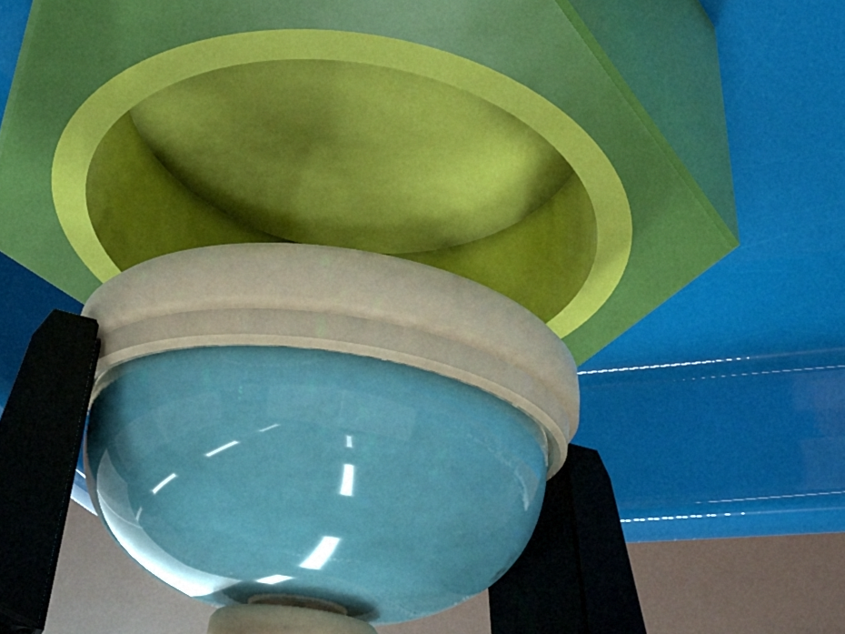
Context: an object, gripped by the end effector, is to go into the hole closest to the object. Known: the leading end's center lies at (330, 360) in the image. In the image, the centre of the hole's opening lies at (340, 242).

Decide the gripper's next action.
Swing the object's rear end 6 degrees nearer to the camera, pivoting on its leading end. Shift the object 4.3 mm nearer to the camera. Then slide it straight in.

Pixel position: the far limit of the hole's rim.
(325, 364)

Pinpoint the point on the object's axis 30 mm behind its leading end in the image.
(300, 582)

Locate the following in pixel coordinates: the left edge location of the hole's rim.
(87, 209)

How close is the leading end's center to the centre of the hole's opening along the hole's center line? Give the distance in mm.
16.7 mm

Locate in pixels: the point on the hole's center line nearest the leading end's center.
(327, 344)

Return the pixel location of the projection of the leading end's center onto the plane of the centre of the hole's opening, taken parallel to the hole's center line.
(343, 260)
